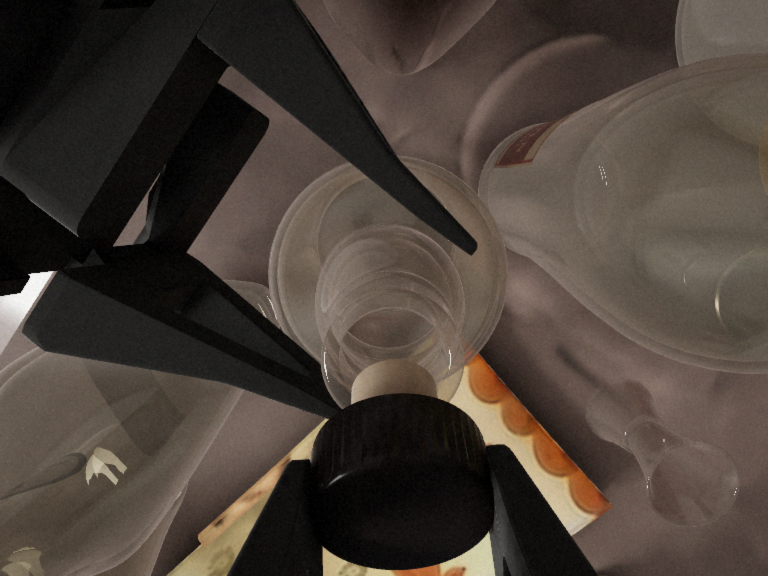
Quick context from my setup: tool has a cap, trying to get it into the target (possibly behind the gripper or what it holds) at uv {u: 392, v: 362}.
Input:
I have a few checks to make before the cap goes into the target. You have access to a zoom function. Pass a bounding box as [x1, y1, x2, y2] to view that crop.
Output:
[200, 100, 560, 460]
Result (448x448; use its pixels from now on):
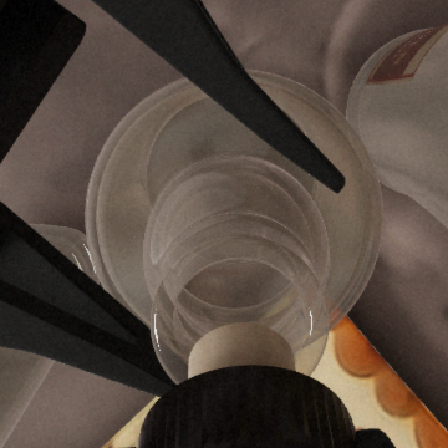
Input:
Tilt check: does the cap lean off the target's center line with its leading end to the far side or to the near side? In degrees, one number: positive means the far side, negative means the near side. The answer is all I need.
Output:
-24
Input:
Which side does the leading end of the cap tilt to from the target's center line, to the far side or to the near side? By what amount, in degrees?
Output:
near side, 24°
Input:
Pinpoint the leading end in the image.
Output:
(240, 357)
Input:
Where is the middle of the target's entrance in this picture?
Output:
(239, 326)
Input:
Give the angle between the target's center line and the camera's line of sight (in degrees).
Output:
18°
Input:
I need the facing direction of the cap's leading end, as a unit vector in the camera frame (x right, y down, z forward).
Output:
[-0.04, -0.58, 0.82]
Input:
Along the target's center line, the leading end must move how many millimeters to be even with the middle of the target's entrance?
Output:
15 mm
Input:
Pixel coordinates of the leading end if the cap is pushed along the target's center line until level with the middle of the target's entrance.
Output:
(239, 326)
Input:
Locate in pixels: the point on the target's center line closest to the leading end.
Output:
(241, 358)
